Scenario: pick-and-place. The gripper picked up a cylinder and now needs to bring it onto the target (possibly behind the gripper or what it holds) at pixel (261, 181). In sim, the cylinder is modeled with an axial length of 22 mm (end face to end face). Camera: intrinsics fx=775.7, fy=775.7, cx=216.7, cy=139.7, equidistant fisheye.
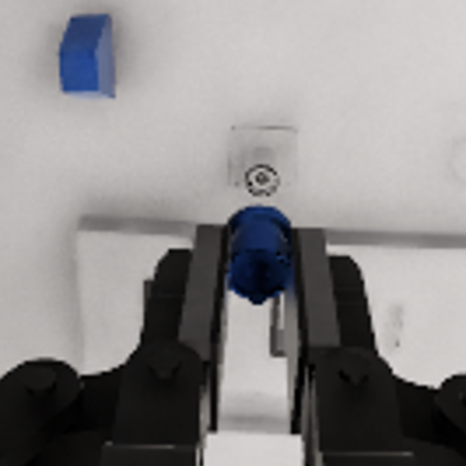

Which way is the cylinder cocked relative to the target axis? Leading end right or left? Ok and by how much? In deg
Left, 2 degrees

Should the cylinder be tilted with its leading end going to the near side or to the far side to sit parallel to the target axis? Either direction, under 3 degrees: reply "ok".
Far side

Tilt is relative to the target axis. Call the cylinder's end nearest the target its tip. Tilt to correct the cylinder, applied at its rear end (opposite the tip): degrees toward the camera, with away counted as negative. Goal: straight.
10°

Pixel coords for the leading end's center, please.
(258, 231)

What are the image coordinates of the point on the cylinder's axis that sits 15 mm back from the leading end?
(257, 275)

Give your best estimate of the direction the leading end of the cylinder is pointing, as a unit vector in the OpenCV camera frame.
[0.05, -0.46, 0.88]

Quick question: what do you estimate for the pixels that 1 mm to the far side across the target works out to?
3.8

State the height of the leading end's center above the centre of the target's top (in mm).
29.5 mm

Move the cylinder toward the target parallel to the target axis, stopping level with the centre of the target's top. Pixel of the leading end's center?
(261, 182)
